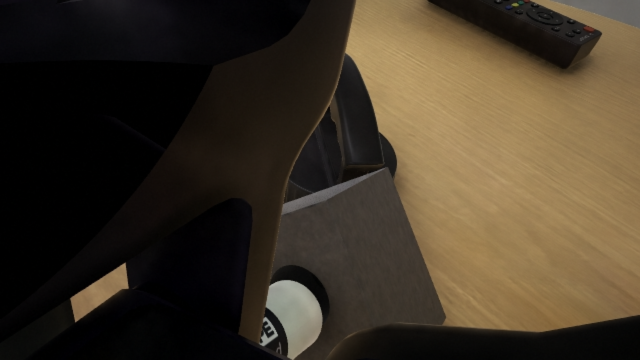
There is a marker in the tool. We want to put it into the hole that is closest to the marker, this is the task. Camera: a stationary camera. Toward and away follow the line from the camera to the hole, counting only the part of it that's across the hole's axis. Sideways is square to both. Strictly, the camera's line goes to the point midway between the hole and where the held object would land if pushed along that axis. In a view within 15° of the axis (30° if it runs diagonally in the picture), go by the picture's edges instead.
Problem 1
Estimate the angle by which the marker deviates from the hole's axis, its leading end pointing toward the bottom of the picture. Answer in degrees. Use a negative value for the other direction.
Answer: 3

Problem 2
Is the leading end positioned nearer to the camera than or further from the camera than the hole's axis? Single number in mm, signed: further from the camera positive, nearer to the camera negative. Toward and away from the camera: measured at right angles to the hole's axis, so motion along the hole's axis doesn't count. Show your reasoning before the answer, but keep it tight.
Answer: Leading end at (291, 314), hole at (298, 298)
Gap along the axis ≈ 6.9 mm
Pushed straight in, it lands at (305, 302)
Its miss has a component of 2.6 px nearer to the camera
Scale that way ≈ 2.74 px/mm
Offset = 2.6 / 2.74 = 0.9 mm
Answer: -0.9

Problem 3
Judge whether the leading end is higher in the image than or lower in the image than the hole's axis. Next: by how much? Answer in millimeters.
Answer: 2.0 mm lower

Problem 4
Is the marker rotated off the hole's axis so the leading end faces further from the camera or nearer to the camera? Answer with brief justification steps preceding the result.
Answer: If it were straight, the marker would be seen about 44° from end-on
It's seen about 35° from end-on
Its tail end leans 44 - 35 = 9° nearer to the camera, so its leading end points further from the camera
Answer: further
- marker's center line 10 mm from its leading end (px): (271, 327)
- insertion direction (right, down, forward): [0.49, -0.22, 0.84]
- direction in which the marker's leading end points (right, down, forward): [0.42, -0.07, 0.90]
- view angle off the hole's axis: 42°
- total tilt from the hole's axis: 10°
